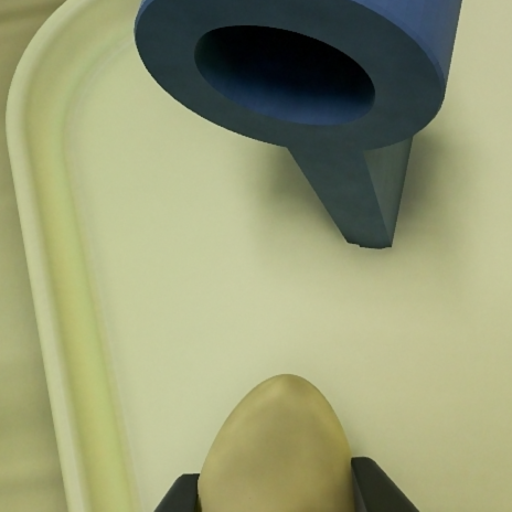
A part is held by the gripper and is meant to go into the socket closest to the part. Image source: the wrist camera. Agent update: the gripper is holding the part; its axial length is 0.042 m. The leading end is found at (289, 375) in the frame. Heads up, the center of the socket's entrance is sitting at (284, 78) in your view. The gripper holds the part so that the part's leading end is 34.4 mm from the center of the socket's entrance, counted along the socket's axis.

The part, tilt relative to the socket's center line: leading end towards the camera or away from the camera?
Away

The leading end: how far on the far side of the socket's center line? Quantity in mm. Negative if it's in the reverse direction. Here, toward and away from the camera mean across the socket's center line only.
+20.9

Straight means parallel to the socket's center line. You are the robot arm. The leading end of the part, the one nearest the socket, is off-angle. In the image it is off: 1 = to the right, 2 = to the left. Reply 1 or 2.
2

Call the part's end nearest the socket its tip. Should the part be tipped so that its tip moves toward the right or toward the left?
Its tip should move toward the right.

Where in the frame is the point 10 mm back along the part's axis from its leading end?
(284, 445)

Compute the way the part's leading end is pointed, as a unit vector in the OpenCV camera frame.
[0.10, -0.91, 0.40]

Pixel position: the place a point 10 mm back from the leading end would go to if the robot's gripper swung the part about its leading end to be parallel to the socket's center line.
(274, 444)
